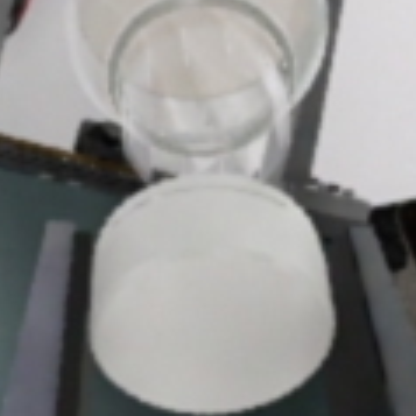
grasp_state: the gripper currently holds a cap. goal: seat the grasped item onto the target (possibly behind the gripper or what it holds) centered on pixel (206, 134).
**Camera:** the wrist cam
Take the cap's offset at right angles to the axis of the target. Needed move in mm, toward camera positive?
5.5 mm

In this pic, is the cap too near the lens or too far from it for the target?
Too far

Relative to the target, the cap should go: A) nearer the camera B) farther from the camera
A

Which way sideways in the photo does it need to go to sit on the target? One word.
right
